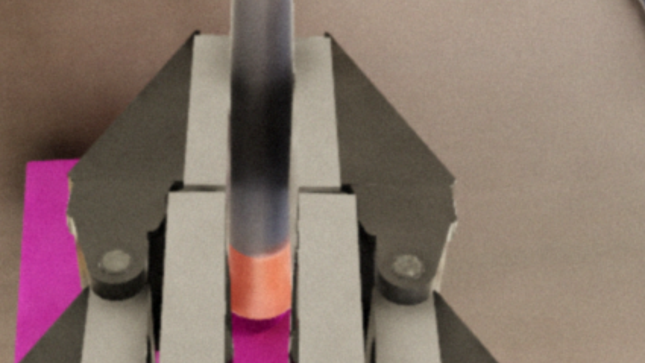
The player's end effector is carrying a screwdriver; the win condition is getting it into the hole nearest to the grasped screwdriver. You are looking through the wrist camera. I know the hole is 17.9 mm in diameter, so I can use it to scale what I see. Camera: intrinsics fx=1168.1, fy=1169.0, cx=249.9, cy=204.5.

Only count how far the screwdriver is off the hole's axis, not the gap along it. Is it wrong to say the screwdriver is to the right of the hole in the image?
No
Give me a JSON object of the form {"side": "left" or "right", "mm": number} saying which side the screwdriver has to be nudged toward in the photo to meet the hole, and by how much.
{"side": "left", "mm": 3.3}
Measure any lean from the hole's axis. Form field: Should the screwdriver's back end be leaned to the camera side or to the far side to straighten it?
The back end should be leaned 10° to the far side.
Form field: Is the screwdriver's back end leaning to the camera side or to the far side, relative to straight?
The back end leans 10° to the camera side.
